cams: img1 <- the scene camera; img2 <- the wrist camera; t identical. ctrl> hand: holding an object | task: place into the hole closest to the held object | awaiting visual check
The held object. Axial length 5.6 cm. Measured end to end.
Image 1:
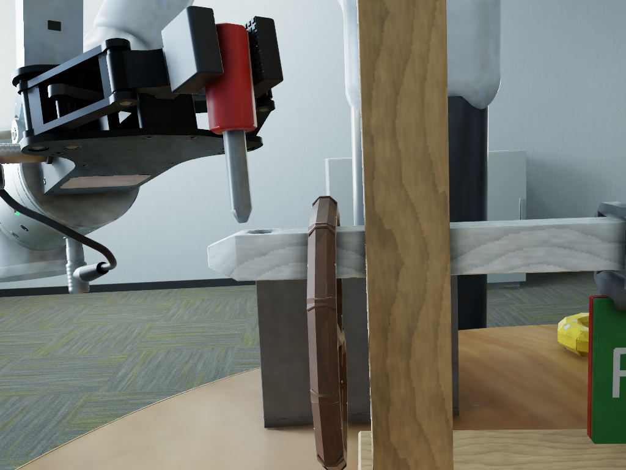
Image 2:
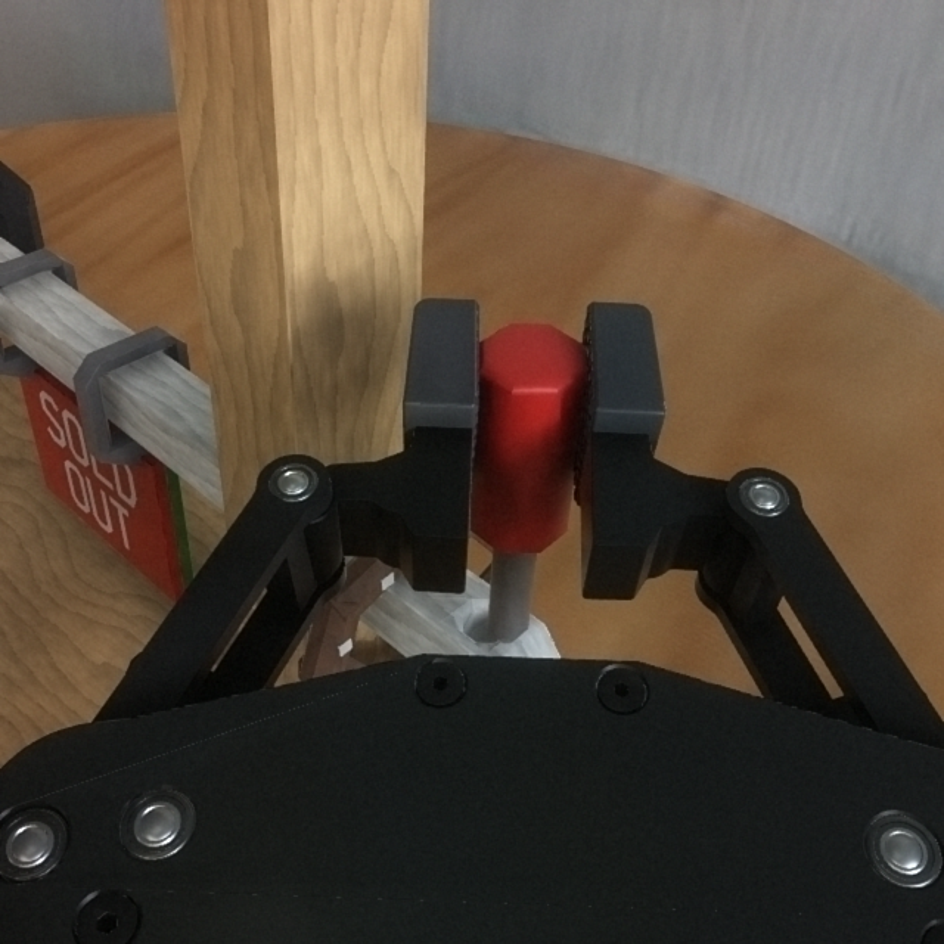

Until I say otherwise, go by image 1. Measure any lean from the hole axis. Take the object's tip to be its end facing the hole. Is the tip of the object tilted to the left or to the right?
The tip is tilted to the right.
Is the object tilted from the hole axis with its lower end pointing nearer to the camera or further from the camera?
Nearer
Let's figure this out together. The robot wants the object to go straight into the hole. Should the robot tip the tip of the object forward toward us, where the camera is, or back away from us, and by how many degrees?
Back away from us, 6 degrees.
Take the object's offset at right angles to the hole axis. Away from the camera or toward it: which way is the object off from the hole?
away
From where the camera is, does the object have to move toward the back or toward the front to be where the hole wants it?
front
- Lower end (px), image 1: (242, 223)
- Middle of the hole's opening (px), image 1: (263, 231)
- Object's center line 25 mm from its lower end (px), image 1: (234, 136)
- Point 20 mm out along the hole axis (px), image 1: (259, 161)
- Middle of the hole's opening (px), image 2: (485, 620)
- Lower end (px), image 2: (506, 637)
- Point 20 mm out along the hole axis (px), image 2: (493, 527)
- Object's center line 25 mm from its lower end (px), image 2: (516, 529)
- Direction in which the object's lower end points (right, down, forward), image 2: [-0.03, 0.70, 0.71]
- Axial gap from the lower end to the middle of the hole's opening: 2.5 mm
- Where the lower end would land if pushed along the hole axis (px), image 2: (505, 648)
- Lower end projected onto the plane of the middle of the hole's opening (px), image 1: (243, 231)
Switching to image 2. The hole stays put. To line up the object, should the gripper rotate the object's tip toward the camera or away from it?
Rotate the tip 6° toward the camera.
